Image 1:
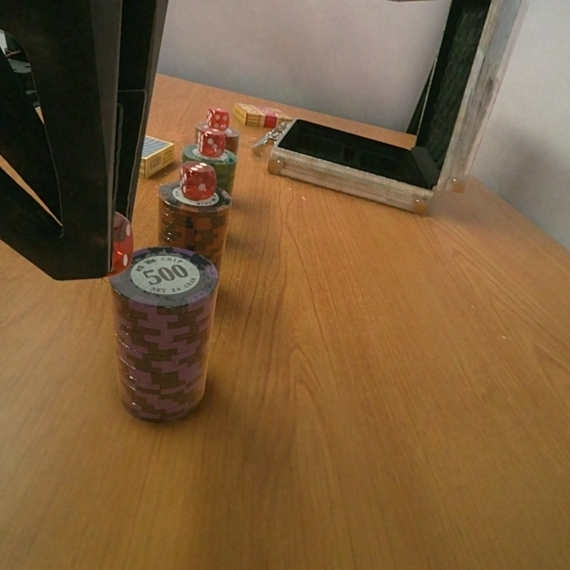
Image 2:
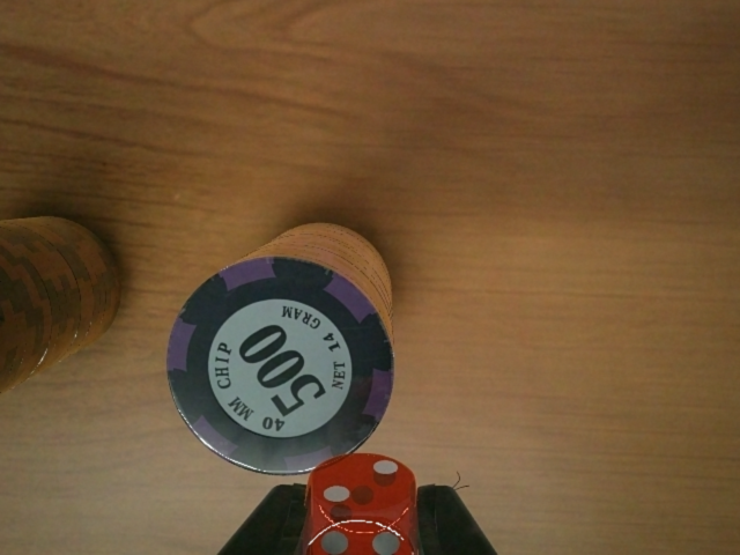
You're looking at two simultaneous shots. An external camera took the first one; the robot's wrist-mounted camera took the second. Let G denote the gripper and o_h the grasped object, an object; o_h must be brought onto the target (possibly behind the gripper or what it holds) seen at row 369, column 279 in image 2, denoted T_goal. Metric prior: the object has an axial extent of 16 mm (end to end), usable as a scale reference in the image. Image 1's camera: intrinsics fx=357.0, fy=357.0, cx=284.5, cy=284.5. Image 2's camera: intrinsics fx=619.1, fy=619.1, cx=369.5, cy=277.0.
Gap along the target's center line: 11.7 mm
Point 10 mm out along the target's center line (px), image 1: (167, 251)
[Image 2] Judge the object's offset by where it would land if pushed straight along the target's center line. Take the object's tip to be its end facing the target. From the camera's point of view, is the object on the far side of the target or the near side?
The far side
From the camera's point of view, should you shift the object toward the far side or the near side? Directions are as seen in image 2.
The near side
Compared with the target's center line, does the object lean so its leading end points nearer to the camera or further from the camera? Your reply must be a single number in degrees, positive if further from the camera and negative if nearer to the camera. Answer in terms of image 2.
-5
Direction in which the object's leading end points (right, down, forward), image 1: [-0.12, 0.79, 0.60]
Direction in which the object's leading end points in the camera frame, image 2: [0.01, -0.26, 0.97]
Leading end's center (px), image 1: (104, 264)
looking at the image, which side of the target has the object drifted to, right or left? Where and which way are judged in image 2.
right
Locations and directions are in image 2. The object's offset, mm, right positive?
18.3 mm
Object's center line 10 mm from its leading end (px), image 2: (361, 536)
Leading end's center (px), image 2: (362, 495)
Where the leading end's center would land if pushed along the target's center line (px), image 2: (364, 461)
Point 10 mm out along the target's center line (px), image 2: (269, 389)
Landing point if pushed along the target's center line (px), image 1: (107, 292)
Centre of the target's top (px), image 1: (166, 273)
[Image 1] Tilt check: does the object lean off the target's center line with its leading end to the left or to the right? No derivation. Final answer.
Right
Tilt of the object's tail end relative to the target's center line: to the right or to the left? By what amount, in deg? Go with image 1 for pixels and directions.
Left, 6°
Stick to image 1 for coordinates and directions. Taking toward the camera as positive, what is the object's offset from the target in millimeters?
10.4 mm
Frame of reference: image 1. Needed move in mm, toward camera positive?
-10.4 mm
